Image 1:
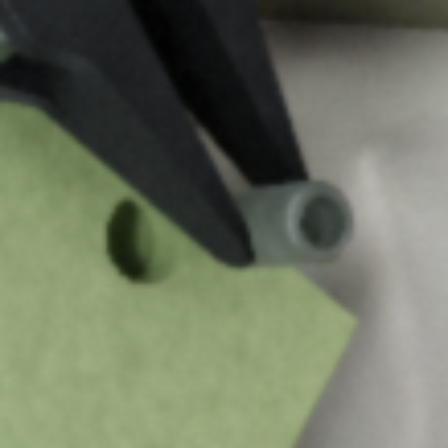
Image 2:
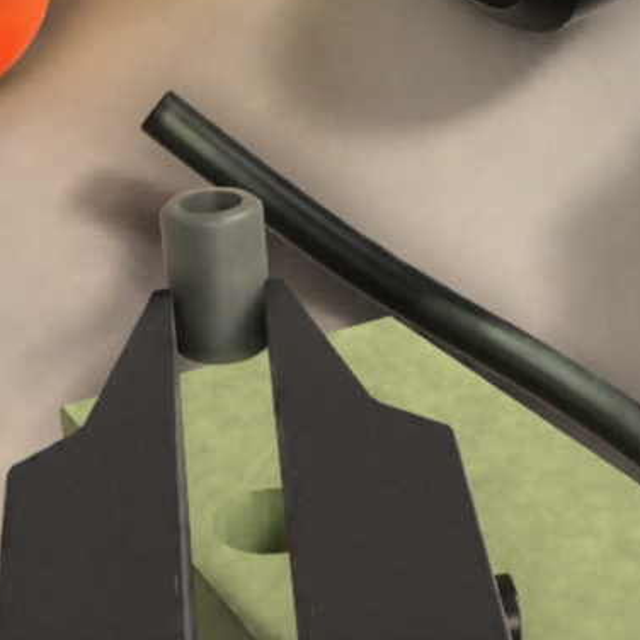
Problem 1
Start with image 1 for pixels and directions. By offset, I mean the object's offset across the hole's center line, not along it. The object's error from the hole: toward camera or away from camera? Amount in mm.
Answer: Away from camera, 3.8 mm.
